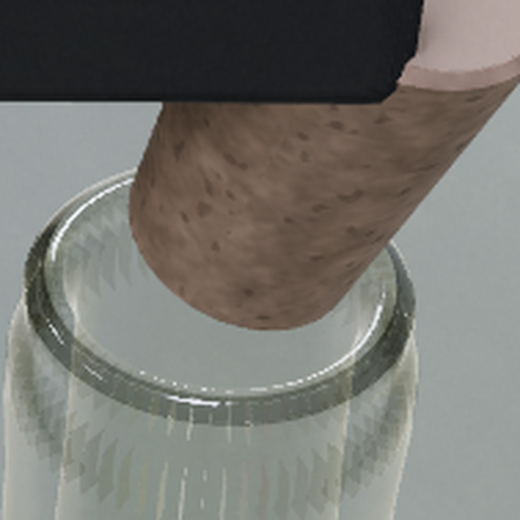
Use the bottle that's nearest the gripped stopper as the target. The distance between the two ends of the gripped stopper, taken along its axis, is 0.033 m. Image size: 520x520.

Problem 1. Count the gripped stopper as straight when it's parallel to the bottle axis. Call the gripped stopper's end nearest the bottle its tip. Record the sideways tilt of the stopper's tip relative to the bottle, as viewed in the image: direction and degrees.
Left, 16.6°

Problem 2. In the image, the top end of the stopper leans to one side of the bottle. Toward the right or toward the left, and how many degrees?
Toward the right, 16.6°
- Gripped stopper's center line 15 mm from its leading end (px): (312, 111)

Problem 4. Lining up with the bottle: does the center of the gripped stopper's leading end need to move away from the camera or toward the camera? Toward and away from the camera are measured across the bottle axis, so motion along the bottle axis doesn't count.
Away
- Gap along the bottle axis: 5.1 mm
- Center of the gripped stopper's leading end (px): (237, 240)
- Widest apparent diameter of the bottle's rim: 309 px
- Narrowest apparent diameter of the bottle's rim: 202 px
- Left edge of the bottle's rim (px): (65, 264)
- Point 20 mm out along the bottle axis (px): (242, 60)
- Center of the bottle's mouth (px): (221, 279)

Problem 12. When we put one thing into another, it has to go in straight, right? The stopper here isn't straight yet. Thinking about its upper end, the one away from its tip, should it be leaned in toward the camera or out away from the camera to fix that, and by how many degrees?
Out away from the camera, 9.3 degrees.

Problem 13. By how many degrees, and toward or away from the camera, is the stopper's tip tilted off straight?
9.3 degrees, away from the camera.

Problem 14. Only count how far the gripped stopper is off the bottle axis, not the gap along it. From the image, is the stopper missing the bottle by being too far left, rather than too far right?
No
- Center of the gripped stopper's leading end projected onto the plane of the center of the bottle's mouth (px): (231, 295)
